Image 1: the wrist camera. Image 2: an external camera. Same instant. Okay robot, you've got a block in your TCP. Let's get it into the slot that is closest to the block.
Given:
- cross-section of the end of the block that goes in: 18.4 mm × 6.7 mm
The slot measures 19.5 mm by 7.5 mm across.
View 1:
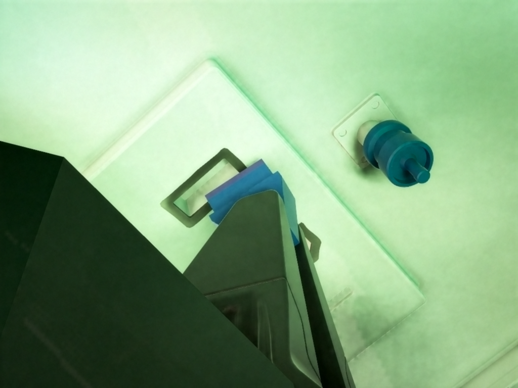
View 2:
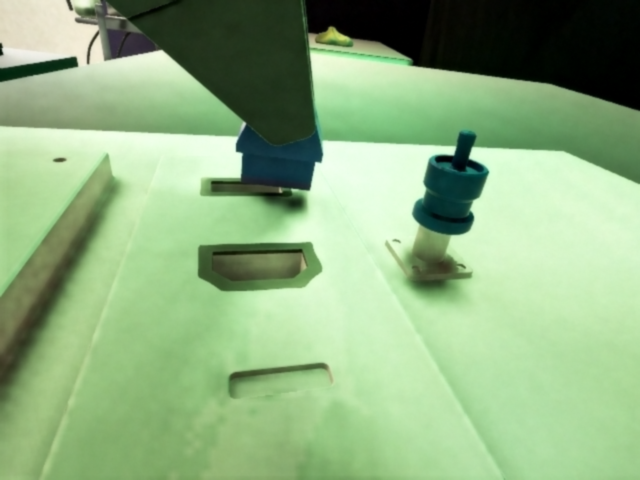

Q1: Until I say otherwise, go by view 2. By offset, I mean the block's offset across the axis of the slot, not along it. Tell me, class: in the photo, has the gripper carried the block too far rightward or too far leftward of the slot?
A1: It has carried it too far rightward.
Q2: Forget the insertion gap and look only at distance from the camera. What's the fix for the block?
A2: Move it away from the camera.
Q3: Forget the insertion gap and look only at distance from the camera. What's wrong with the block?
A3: Too close to the camera.
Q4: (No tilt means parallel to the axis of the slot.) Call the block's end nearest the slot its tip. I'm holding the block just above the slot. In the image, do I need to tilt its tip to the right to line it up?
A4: Yes
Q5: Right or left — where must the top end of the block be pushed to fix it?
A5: It must be pushed to the left.
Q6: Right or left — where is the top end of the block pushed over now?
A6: It is pushed over to the right.
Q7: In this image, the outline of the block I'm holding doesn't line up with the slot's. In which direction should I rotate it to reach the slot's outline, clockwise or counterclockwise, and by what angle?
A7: Counterclockwise, 10°.
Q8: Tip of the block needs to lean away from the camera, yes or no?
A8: No
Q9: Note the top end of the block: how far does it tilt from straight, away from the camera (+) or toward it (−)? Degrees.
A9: -10°
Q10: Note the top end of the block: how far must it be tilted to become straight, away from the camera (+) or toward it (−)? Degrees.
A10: 10°
